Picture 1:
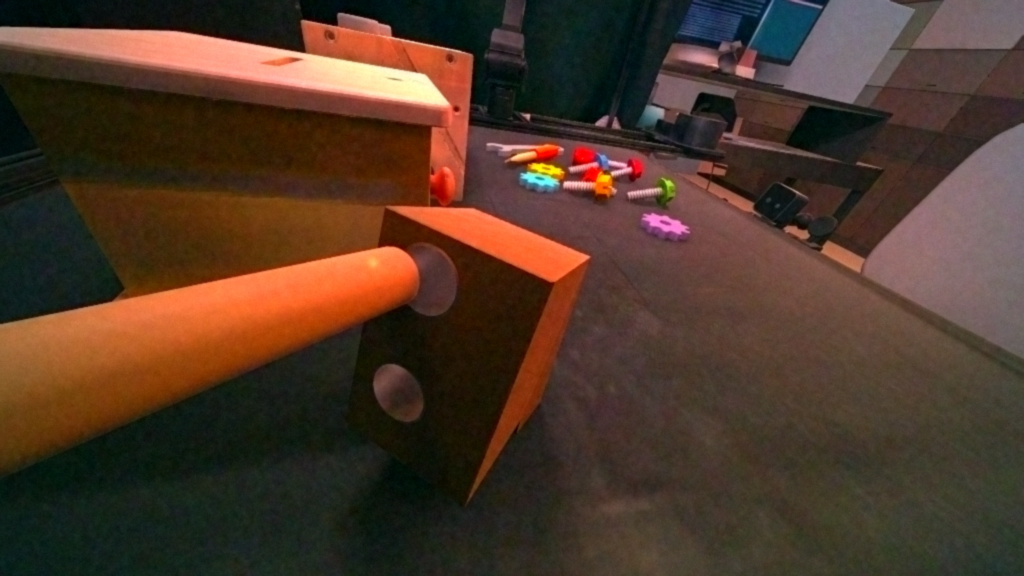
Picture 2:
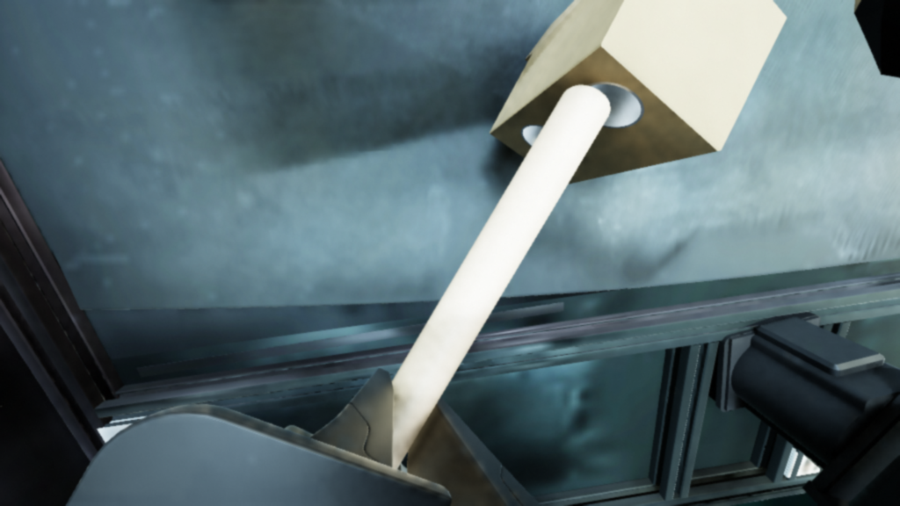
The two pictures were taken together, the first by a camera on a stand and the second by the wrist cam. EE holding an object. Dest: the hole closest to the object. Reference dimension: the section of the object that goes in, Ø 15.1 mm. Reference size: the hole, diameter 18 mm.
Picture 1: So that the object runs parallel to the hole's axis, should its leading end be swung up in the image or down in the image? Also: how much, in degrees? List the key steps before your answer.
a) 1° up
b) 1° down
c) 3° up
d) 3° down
Leading end at [400, 273]
50 mm back along its center line: [97, 373]
If it were straight, that would be at [92, 347]
The difference has a component of 26.5 px down in the image
At about 8.8 px/mm, that's 26.5 / 8.8 = 3.0 mm
Its rear end leans asin(3.0 / 50) = 3° that way, so its leading end points up in the image
Final answer: d

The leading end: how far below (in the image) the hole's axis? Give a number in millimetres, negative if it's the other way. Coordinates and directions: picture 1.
-3.4

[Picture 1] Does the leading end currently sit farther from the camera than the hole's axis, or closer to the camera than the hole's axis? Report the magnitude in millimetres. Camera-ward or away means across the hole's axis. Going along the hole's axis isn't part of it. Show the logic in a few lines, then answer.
Picture 1: leading end at [400, 273], hole at [425, 281]
Picture 2: leading end at [588, 98], hole at [608, 107]
Let g be the gap along the axis, d the offset away from picture 1's camera, and s the offset downward in picture 1
s ≈ -3.4 mm
In picture 1 it looks 5.2 mm out along the axis: 0.63 g + 0.77 d + 0.02 s = 5.2
In picture 2 it looks -6.0 mm across the axis (right is positive): -0.99 d + 0.13 s = -6.0
Solving: g = 1.5 mm, d = 5.6 mm
Final answer: Farther, 5.6 mm

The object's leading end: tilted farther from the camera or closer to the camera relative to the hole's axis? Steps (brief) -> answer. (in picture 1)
If it were straight, the object would be seen about 43° from end-on
It's seen about 46° from end-on
Its rear end leans 46 - 43 = 3° farther from the camera, so its leading end points closer to the camera
Final answer: Closer
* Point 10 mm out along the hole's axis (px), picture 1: [397, 289]
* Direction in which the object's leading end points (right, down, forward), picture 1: [0.42, -0.27, 0.87]
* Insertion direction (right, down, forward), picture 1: [0.39, -0.20, 0.90]
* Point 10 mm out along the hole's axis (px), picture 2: [593, 135]
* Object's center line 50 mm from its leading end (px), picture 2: [504, 246]
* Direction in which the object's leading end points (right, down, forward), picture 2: [0.50, -0.87, -0.02]
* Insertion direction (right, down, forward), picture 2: [0.47, -0.88, 0.05]
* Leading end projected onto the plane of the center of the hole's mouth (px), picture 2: [591, 94]
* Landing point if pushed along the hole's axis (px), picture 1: [404, 272]

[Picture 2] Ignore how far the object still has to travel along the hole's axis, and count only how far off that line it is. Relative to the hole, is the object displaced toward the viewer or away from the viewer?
Toward the viewer

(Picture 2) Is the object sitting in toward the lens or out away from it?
in
